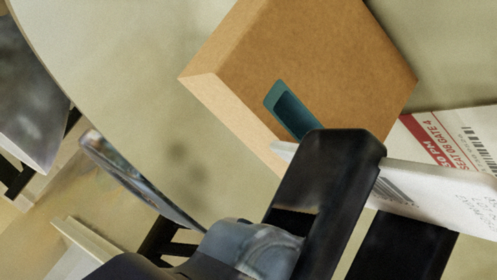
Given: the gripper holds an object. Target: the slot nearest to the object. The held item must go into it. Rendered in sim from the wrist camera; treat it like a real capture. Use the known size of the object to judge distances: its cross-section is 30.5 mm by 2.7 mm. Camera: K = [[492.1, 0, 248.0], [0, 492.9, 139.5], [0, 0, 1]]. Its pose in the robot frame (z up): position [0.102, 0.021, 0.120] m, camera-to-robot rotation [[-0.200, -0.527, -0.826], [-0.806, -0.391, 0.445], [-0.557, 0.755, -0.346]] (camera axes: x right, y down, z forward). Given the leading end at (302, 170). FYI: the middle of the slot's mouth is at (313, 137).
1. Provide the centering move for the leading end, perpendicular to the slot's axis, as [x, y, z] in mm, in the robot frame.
[-0.6, -0.4, -13.2]

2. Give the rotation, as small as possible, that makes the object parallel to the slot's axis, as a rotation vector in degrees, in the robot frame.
[3, 2, 1]

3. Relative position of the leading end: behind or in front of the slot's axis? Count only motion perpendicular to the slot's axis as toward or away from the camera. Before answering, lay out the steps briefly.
Leading end at (302, 170), slot at (313, 137)
Gap along the axis ≈ 5.7 mm
Pushed straight in, it lands at (290, 168)
Its miss has a component of 21.0 px toward the viewer
Scale that way ≈ 2.49 px/mm
Offset = 21.0 / 2.49 = 8.4 mm
Answer: In front

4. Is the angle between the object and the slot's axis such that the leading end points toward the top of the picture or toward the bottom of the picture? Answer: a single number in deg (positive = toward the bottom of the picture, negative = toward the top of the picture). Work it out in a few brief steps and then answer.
Leading end at (302, 170)
50 mm back along its center line: (450, 203)
If it were straight, that would be at (456, 189)
The difference has a component of 14.5 px toward the bottom of the picture
At about 4.79 px/mm, that's 14.5 / 4.79 = 3.0 mm
Its rear end leans asin(3.0 / 50) = 3° that way, so its leading end points toward the top of the picture
Answer: -3

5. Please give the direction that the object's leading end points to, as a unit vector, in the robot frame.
[-0.55, 0.83, -0.07]

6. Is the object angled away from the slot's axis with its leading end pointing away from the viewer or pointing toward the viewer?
Away

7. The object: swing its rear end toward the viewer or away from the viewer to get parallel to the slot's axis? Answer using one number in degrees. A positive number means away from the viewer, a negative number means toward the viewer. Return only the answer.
2

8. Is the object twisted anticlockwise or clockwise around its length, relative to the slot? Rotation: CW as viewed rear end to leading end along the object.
Anticlockwise

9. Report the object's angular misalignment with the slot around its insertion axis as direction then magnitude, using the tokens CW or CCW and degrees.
CCW 6
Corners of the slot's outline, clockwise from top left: (285, 88), (351, 161), (339, 181), (271, 110)
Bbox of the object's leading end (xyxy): [265, 138, 335, 198]
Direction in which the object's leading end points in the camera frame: [-0.52, -0.09, 0.85]
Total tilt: 4 degrees
